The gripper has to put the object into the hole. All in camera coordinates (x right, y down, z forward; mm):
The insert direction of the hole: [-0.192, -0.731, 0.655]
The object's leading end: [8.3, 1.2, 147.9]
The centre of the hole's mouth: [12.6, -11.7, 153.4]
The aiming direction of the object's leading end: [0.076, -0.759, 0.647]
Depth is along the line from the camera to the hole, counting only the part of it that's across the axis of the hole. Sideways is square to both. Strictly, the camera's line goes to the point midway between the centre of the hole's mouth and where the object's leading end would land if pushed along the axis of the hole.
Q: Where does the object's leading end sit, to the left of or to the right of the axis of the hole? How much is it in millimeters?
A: left, 7.8 mm
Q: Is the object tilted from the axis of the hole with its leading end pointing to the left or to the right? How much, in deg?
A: right, 15°
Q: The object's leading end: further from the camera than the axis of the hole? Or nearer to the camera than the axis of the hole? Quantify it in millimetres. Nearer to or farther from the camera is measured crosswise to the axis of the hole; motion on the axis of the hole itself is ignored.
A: further, 2.6 mm
